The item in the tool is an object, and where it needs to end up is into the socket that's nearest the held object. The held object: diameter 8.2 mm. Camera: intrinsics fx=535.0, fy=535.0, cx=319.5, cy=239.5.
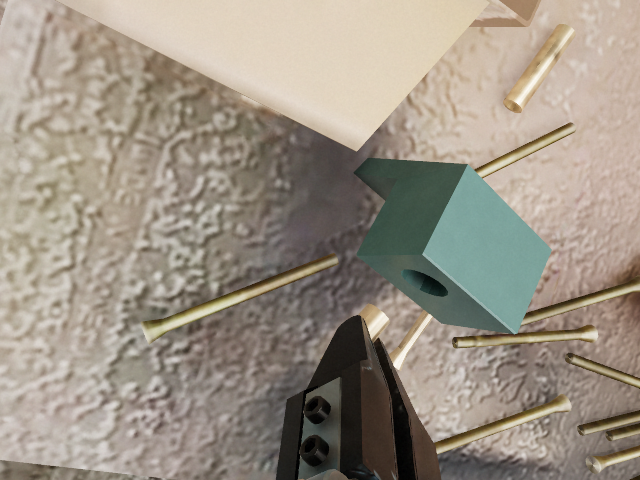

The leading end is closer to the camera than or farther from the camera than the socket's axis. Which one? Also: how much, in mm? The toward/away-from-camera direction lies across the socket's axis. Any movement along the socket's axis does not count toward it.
9.4 mm farther

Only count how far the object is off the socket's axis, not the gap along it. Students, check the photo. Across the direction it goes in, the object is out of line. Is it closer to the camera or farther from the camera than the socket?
Farther

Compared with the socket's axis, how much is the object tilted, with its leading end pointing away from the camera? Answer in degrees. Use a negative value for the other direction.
+2

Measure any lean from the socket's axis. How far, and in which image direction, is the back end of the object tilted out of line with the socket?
12° to the left

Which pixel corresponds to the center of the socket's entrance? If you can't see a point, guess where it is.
(424, 283)

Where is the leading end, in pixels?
(378, 313)

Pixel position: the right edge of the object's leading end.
(389, 323)

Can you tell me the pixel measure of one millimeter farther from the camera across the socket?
1.2

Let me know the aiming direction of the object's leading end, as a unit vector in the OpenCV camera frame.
[0.65, -0.69, 0.30]

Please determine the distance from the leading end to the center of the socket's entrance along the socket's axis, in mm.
11.2

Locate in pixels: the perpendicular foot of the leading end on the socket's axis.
(406, 318)

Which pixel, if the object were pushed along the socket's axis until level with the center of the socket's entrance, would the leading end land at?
(395, 280)

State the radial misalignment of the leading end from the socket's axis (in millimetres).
12.0
